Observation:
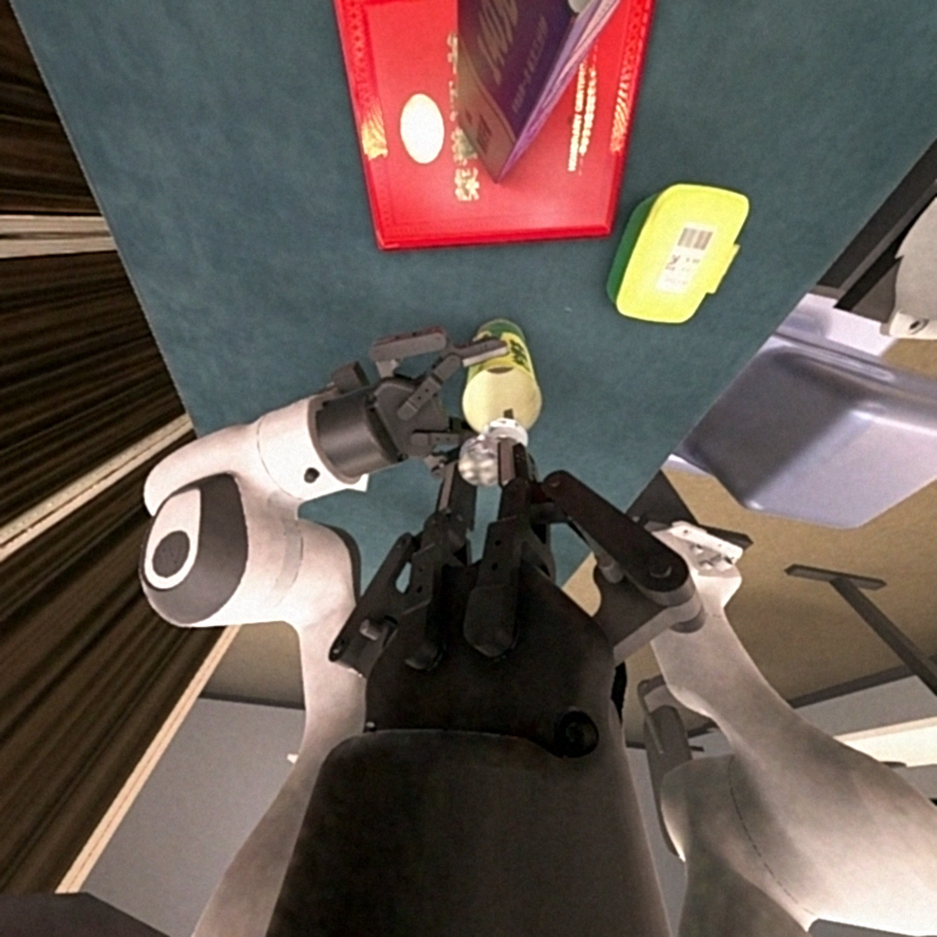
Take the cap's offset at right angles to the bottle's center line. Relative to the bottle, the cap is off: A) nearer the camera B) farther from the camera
A
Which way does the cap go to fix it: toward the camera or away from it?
Away from the camera, 6.8 mm.
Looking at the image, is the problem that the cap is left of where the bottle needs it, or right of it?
It's left of it.
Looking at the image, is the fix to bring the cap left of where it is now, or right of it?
The fix is to bring it right.
